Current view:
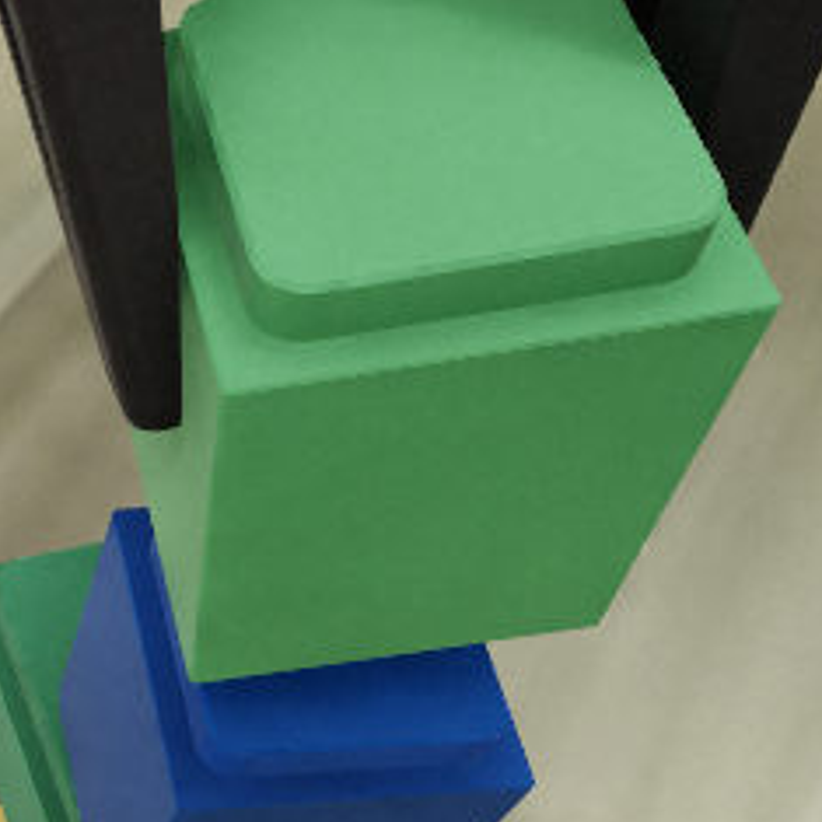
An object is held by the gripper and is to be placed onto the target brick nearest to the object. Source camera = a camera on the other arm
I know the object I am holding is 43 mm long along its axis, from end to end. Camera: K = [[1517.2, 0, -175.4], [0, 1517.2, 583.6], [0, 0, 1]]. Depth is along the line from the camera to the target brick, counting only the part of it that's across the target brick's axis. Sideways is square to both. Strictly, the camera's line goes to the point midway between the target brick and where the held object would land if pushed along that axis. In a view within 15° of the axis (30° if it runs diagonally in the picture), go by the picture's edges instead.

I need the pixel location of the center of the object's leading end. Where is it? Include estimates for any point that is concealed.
(340, 495)
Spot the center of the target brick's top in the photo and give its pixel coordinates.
(329, 613)
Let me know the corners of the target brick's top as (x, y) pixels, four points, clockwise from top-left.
(153, 499), (432, 484), (523, 737), (213, 757)
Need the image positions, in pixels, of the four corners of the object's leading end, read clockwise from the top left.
(117, 380), (475, 322), (599, 630), (189, 689)
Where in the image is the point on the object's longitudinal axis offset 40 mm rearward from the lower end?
(425, 136)
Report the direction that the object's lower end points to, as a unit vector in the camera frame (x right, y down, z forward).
[0.15, 0.51, 0.85]
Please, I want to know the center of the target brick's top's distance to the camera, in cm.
14.3 cm
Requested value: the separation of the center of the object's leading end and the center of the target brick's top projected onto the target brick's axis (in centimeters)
1.1 cm
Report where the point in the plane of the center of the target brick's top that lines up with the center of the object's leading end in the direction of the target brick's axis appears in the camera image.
(302, 568)
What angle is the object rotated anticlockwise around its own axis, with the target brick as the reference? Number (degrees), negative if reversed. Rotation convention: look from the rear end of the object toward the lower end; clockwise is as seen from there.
0
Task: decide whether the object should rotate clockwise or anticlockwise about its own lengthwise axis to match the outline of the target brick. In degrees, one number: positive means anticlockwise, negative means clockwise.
0
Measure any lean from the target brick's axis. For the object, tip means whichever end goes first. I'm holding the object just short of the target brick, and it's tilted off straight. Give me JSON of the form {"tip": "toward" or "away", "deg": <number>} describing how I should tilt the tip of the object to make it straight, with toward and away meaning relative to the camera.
{"tip": "toward", "deg": 6}
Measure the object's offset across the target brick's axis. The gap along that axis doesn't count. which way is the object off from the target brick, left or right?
left
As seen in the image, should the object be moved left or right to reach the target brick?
Right
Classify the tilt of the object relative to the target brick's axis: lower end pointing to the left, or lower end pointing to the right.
Right
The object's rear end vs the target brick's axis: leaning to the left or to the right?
Left
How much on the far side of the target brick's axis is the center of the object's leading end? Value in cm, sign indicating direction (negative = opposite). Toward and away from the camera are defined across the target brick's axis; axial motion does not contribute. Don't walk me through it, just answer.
0.3
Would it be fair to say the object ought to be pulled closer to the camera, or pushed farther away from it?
pulled
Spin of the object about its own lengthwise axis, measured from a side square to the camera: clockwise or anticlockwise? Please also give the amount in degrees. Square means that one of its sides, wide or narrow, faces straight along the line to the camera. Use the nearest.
Anticlockwise, 25 degrees
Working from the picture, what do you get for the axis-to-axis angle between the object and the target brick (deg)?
10 degrees
